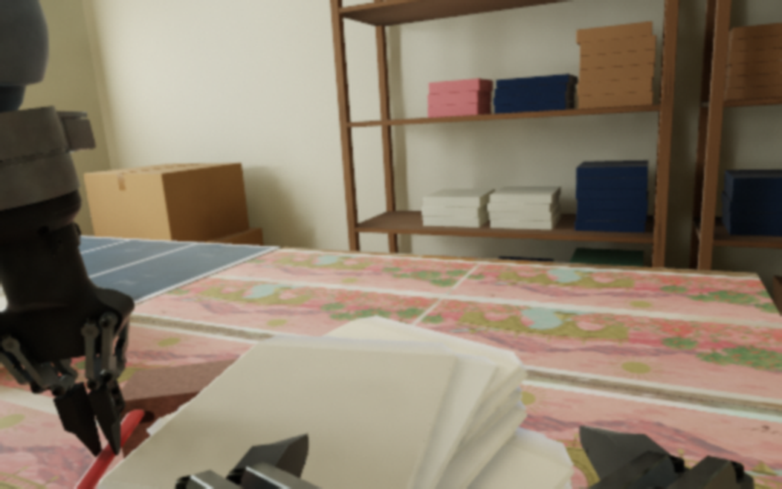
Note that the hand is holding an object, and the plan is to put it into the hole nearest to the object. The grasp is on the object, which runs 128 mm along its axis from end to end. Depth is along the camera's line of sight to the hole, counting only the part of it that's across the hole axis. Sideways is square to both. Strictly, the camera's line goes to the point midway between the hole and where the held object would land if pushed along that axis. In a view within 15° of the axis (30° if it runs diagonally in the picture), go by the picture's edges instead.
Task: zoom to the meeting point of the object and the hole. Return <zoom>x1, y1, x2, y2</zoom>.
<zoom>70, 310, 230, 470</zoom>
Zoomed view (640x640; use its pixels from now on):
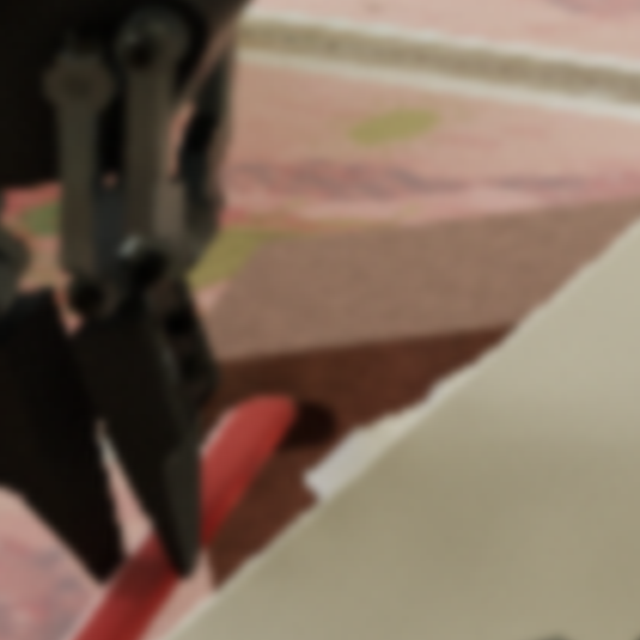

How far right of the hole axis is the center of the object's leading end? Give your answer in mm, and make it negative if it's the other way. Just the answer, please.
-6.7

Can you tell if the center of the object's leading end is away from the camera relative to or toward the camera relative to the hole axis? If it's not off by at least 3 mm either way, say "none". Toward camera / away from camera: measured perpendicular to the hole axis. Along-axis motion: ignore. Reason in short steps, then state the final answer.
Leading end at [270, 402], hole at [291, 426]
Gap along the axis ≈ 10.4 mm
Pushed straight in, it lands at [286, 378]
Its miss has a component of 41.1 px toward the camera
Scale that way ≈ 4.17 px/mm
Offset = 41.1 / 4.17 = 9.9 mm
So: Toward

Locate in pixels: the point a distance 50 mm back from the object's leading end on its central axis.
[179, 532]

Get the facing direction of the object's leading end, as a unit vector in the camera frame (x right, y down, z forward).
[-0.09, -0.21, 0.97]
